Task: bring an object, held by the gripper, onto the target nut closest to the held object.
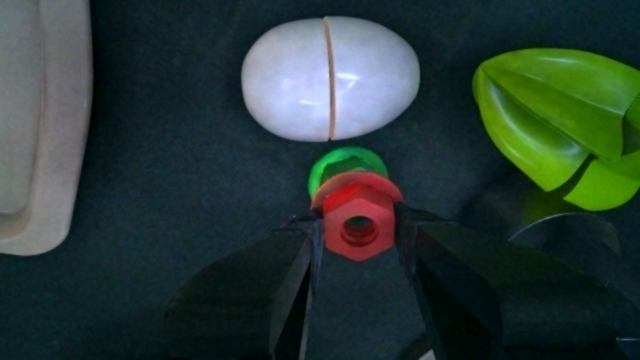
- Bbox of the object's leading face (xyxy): [310, 169, 404, 247]
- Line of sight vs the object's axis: 34 degrees
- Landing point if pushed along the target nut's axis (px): [352, 194]
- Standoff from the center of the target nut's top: 12.0 mm
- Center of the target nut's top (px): [352, 198]
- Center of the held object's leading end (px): [357, 210]
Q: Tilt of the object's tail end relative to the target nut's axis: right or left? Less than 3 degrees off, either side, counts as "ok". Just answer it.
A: Left
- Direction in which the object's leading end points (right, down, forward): [0.02, -0.50, 0.87]
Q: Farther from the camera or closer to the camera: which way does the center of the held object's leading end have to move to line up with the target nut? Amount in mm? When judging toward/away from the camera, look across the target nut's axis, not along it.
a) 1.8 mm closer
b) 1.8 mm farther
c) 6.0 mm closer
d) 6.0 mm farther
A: b
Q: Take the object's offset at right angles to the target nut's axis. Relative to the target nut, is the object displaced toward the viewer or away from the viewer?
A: Toward the viewer
